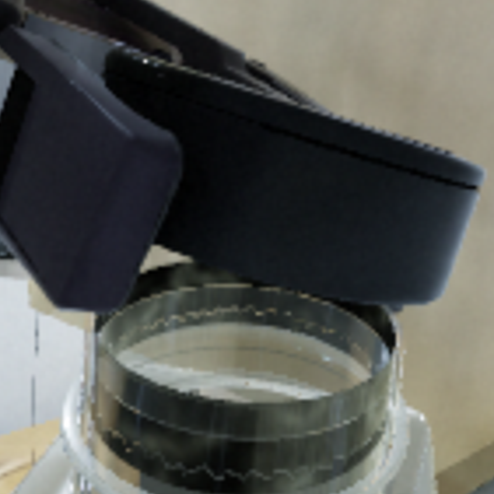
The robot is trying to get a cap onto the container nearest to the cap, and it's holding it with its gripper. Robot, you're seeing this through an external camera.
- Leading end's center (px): (268, 235)
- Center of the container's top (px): (251, 316)
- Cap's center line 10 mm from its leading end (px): (287, 171)
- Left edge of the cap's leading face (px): (82, 182)
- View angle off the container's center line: 62°
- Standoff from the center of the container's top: 14 mm
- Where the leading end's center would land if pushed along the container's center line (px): (260, 316)
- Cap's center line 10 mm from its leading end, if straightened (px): (275, 171)
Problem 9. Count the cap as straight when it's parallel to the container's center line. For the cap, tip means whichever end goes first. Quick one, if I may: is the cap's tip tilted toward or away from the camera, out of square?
Toward
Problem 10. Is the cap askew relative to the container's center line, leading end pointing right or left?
Left
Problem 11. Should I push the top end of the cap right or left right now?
Left
